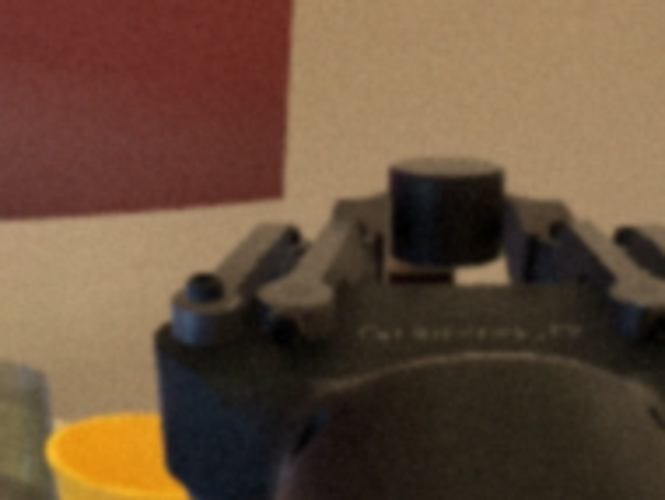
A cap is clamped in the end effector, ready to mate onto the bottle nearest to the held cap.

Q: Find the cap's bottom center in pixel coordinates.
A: (445, 251)

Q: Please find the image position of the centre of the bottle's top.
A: (406, 266)

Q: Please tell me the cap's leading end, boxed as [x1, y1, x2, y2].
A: [387, 237, 502, 268]

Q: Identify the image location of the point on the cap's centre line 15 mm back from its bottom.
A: (446, 198)

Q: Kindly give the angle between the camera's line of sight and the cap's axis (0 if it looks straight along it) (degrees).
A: 74 deg

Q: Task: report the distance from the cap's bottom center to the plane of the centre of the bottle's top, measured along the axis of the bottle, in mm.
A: 6 mm

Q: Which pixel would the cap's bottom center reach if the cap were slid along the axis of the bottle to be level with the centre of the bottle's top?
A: (444, 273)

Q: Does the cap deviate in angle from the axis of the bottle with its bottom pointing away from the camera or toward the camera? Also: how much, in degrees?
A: away, 8 deg

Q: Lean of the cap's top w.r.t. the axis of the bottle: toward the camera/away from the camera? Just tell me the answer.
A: toward

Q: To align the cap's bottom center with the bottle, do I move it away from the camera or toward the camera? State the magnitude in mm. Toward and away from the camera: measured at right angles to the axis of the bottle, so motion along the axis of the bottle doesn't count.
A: Hard to tell from this view: probably between 2 mm away and 28 mm away. I'd look again from closer, or from another side.
